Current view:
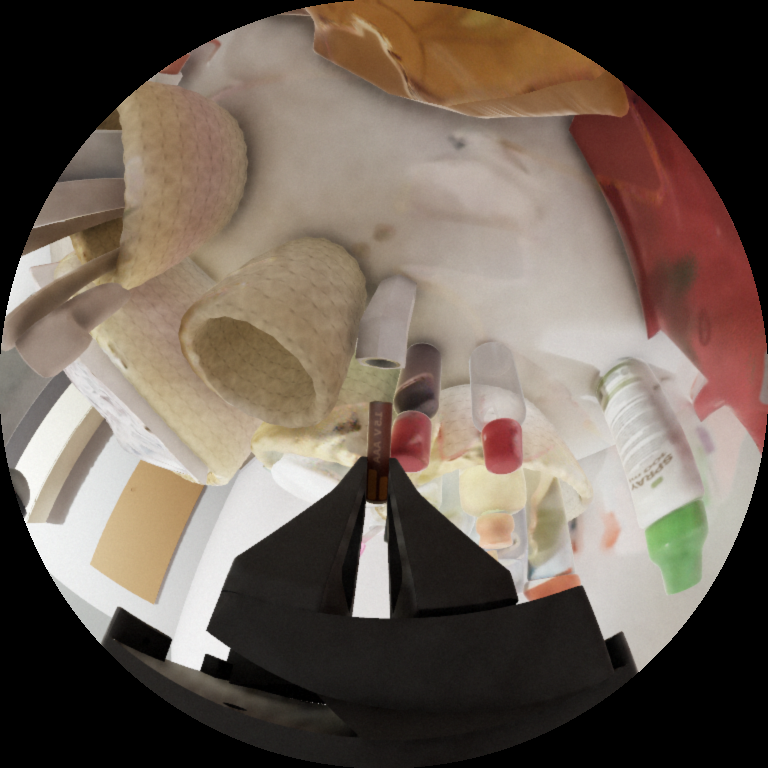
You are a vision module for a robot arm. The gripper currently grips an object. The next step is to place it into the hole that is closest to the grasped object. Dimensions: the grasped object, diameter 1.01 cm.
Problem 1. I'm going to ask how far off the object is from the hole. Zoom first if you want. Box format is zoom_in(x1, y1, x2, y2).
zoom_in(300, 330, 470, 500)
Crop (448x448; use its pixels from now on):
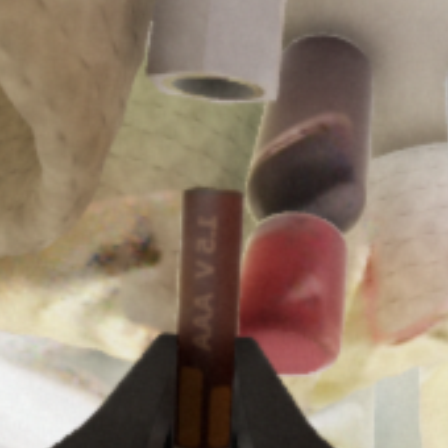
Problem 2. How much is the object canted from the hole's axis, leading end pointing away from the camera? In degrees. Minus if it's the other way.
-1
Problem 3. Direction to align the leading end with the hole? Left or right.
left
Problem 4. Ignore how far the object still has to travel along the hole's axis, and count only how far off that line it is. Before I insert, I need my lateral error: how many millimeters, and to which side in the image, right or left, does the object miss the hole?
1.7 mm, right
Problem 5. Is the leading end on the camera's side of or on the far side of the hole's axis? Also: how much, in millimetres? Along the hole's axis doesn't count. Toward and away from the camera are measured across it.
camera's side, 6.7 mm
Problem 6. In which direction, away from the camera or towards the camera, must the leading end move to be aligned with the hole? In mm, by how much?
away, 6.7 mm
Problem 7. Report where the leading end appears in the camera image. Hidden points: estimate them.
(213, 190)
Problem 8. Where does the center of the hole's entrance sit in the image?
(213, 88)
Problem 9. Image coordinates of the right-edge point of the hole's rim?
(255, 92)
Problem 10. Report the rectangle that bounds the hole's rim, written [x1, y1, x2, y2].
[171, 77, 255, 98]
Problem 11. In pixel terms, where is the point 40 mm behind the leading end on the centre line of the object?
(202, 431)
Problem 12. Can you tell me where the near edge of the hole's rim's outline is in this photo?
(214, 78)
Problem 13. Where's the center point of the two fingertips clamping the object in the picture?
(205, 363)
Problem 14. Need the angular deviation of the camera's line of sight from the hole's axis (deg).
77 degrees
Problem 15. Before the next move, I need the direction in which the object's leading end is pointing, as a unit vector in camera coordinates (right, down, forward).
[0.04, -0.99, 0.13]
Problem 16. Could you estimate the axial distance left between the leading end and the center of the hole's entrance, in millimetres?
18.4 mm
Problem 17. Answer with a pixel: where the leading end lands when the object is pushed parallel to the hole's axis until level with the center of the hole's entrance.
(224, 80)
